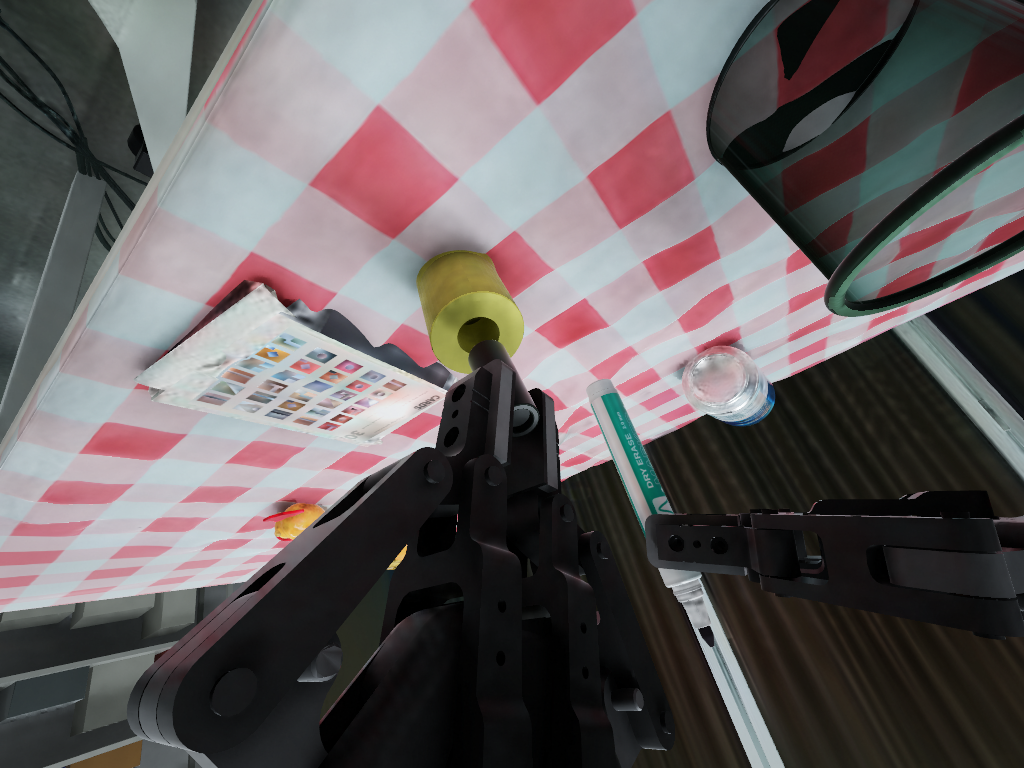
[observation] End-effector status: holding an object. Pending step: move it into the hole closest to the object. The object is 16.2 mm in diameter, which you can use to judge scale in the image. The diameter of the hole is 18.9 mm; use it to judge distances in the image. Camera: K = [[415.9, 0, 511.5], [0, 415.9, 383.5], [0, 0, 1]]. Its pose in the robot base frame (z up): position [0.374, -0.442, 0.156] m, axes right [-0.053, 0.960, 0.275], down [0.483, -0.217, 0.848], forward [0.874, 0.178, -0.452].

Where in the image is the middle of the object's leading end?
(487, 357)
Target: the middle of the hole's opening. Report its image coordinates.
(478, 336)
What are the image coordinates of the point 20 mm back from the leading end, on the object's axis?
(500, 383)
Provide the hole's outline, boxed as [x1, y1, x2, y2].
[457, 316, 499, 354]
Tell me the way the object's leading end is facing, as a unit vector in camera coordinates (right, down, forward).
[-0.29, -0.53, 0.80]
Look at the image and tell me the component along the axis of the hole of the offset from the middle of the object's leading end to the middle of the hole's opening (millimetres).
17.2
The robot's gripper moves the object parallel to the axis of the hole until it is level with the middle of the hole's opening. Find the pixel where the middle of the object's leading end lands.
(478, 335)
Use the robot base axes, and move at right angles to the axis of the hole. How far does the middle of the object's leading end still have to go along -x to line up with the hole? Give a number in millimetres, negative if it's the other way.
-0.4
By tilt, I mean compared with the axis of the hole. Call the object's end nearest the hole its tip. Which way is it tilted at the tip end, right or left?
left
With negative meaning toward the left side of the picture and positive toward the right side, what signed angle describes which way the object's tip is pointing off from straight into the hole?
-2°
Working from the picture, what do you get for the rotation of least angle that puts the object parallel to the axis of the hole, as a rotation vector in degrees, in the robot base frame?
[1, 5, 0]
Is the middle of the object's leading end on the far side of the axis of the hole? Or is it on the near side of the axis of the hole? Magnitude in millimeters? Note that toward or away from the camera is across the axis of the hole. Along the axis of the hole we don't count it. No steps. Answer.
0.4 mm to the near side
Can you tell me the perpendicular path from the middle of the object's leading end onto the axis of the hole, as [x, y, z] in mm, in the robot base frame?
[0.4, 0.1, 0.2]
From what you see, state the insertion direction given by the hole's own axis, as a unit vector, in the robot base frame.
[0.37, 0.00, -0.93]
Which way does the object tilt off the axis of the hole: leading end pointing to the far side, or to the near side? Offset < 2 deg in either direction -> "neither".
far side
